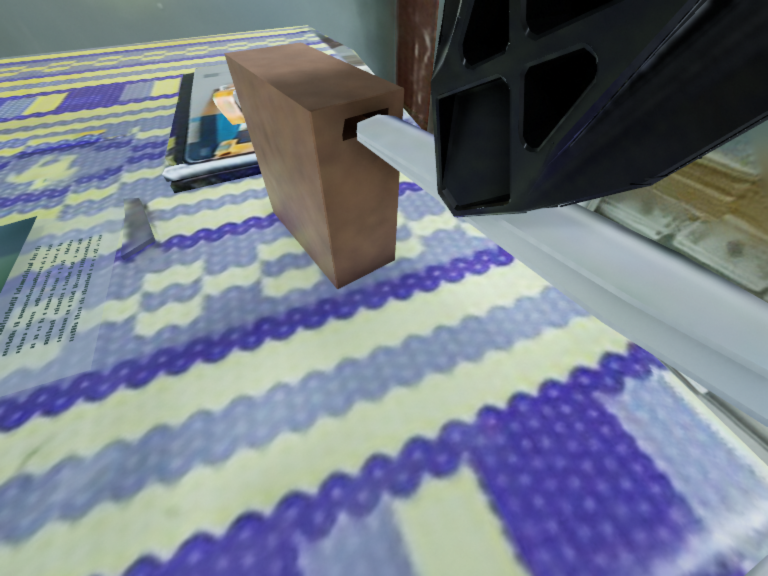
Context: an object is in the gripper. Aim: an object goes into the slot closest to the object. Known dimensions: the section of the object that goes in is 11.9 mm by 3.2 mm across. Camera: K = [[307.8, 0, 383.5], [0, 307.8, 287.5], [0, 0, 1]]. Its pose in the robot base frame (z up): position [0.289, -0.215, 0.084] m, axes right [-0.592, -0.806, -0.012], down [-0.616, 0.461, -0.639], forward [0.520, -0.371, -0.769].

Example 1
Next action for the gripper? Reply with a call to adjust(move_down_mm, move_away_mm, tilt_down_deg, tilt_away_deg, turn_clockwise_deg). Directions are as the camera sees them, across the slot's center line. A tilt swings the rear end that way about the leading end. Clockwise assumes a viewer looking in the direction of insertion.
adjust(0.5, -0.1, 0, 0, 6)
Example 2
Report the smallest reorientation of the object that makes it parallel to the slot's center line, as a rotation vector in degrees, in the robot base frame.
[0, 0, 0]
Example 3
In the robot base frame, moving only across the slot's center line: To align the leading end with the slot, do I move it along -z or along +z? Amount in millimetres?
0 mm
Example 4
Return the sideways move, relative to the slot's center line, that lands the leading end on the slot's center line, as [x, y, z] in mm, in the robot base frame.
[0.0, 0.4, -0.3]
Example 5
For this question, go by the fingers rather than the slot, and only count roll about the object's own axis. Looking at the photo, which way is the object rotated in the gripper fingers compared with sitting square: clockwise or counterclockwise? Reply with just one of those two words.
counterclockwise
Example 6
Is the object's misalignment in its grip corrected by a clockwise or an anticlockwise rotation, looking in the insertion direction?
Clockwise
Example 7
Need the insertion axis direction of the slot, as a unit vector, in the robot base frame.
[1.00, 0.00, 0.00]
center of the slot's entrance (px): [365, 124]
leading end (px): [367, 122]
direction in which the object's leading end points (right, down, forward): [-0.59, -0.62, 0.52]
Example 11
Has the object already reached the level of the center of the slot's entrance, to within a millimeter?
yes
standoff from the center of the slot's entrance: 0 mm
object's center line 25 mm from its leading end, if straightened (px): [439, 165]
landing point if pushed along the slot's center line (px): [367, 122]
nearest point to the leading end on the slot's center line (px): [366, 124]
